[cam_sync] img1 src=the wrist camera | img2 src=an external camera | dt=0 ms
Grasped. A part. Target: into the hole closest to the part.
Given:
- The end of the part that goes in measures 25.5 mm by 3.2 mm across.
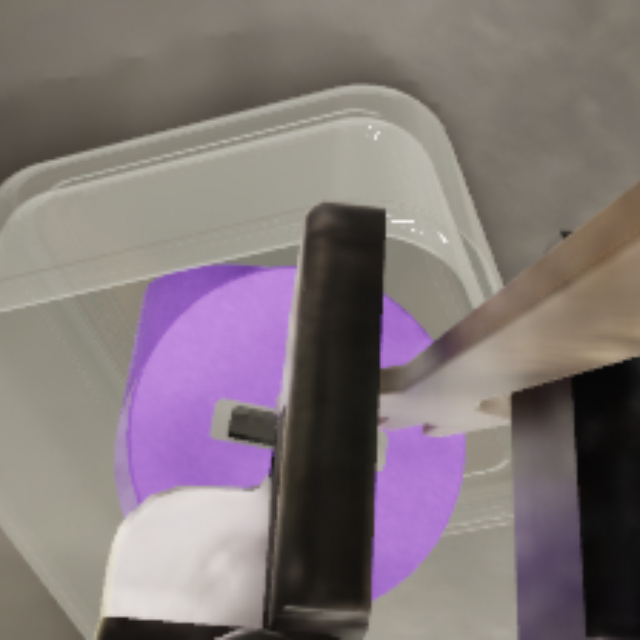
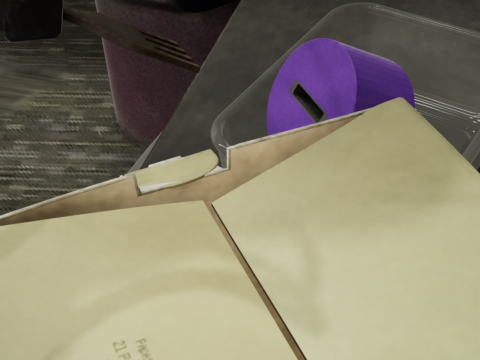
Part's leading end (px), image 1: (359, 416)
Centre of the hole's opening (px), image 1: (300, 434)
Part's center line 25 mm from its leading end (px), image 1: (385, 404)
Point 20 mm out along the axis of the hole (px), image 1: (319, 422)
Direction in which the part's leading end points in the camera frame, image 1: [-0.10, 0.28, 0.96]
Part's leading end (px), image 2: (187, 57)
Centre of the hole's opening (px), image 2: (307, 103)
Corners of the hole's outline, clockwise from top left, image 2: (298, 83), (324, 113), (317, 123), (292, 93)
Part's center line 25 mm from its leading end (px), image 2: (142, 41)
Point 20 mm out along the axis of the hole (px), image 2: (278, 94)
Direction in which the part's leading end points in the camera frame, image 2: [0.72, 0.17, 0.67]
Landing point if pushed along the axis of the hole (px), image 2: (319, 95)
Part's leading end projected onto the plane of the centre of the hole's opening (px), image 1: (271, 467)

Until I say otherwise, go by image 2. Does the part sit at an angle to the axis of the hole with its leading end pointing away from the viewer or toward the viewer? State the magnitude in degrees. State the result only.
5.8 deg away

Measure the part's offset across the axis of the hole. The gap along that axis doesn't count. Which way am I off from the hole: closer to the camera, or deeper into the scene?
Closer to the camera.

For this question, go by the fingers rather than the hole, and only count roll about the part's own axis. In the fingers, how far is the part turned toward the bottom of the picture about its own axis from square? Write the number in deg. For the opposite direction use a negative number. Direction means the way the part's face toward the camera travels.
1.0

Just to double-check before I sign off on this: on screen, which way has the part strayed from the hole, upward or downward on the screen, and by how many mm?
Upward, 5 mm

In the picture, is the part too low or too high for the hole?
It's too high in the picture.

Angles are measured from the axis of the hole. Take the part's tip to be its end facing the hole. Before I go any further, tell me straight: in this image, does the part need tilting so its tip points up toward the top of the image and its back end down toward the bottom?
Yes

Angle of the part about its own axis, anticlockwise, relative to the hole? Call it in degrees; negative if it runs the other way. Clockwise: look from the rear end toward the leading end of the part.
3.3

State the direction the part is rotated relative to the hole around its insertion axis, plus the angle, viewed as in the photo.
counterclockwise, 3.3°

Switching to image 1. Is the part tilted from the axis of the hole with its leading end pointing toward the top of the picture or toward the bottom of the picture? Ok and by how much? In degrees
3.9 deg up

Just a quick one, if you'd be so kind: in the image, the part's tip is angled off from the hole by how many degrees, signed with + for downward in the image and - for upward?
-3.9°

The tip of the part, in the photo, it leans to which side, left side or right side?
right
